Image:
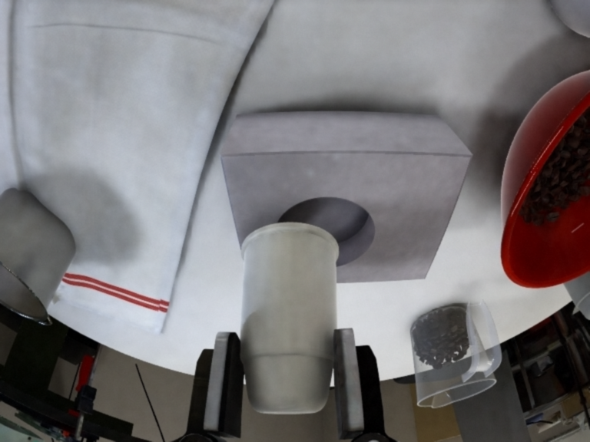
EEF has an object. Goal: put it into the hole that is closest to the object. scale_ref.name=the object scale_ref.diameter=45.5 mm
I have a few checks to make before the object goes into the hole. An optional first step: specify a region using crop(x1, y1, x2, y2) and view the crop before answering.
crop(180, 82, 540, 442)
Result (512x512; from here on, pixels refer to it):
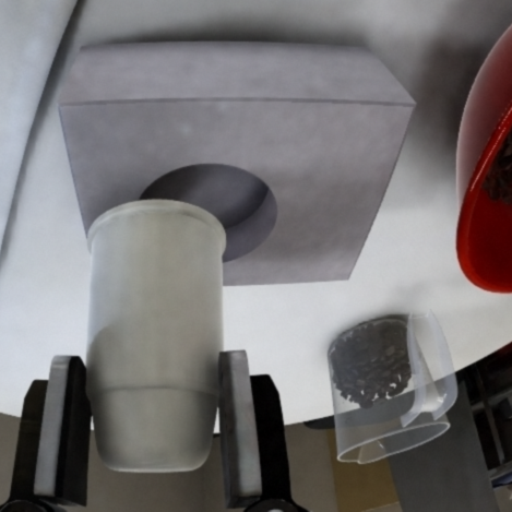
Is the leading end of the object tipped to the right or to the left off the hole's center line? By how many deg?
1° left
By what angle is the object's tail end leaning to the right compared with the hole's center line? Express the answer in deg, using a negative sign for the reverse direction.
1
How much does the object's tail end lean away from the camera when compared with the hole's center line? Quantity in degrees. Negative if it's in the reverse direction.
8
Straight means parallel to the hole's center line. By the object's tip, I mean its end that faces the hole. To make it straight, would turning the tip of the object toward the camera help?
No
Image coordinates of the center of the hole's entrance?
(206, 220)
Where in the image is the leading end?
(156, 241)
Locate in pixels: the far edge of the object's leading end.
(160, 274)
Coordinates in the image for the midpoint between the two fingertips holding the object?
(152, 364)
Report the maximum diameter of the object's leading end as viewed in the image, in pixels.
138
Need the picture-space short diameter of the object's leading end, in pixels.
76
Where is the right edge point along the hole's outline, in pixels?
(277, 218)
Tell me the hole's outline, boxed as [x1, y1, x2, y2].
[134, 163, 277, 265]
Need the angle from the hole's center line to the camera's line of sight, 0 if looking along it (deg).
46
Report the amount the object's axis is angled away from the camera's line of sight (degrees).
57
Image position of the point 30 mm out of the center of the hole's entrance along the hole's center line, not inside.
(211, 292)
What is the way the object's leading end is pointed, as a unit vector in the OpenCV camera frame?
[-0.01, -0.78, 0.63]
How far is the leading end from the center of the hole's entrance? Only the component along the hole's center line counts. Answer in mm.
9 mm
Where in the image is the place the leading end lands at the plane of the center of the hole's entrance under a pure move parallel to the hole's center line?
(157, 221)
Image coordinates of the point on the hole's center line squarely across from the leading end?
(207, 239)
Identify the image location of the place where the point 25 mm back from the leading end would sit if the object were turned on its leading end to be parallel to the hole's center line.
(154, 305)
